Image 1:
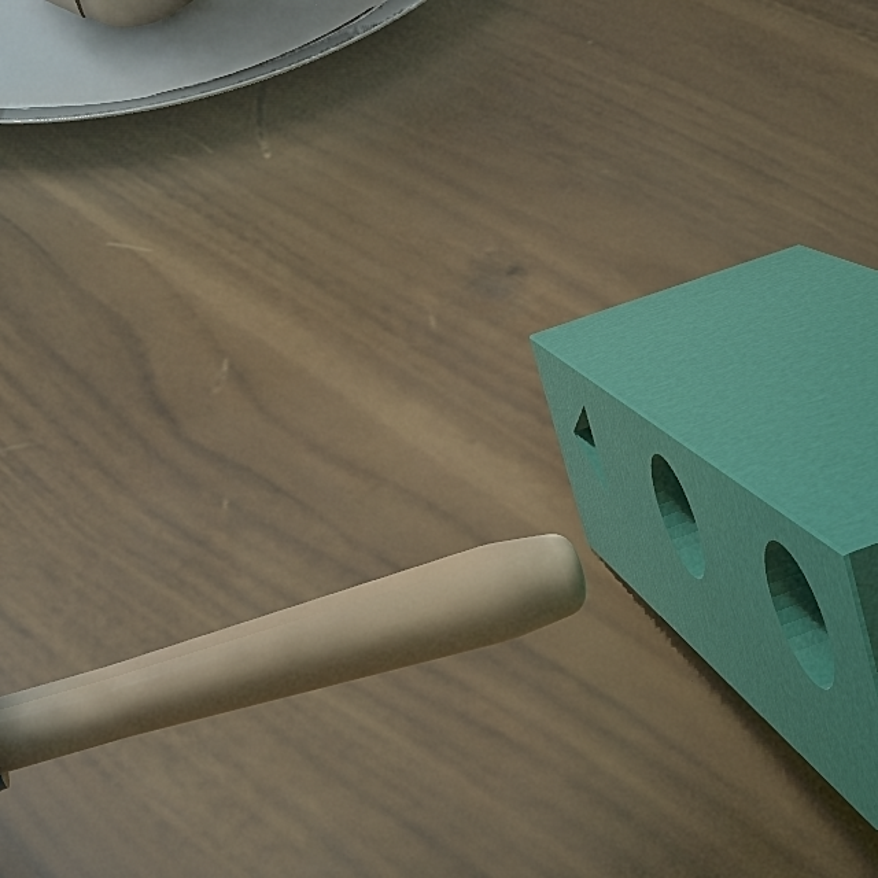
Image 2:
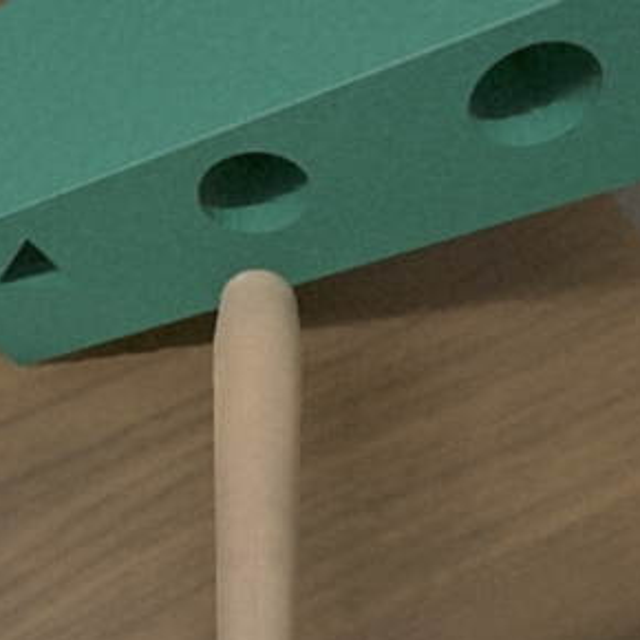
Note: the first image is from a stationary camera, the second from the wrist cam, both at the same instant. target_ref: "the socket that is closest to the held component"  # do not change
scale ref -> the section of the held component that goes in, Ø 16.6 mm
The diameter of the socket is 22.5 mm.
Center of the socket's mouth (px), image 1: (677, 516)
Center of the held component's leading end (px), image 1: (578, 569)
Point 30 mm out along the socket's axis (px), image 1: (512, 574)
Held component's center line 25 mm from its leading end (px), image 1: (438, 610)
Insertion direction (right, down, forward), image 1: [0.94, -0.32, 0.13]
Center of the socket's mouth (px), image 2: (254, 195)
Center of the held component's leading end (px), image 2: (258, 286)
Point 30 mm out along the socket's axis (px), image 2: (258, 324)
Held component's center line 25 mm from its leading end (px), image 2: (257, 396)
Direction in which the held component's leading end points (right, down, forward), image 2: [0.00, -0.91, 0.40]
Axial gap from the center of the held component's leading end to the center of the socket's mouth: 18.7 mm
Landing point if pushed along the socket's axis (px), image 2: (256, 208)
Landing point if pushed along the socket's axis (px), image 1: (679, 533)

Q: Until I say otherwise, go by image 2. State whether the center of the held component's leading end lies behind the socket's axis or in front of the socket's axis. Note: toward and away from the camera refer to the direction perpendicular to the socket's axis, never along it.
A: Behind

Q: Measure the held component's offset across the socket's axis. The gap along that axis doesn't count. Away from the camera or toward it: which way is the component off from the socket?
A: away

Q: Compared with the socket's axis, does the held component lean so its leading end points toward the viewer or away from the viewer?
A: Away

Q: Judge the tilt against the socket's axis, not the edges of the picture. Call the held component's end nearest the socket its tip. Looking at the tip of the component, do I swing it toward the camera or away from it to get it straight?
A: Toward
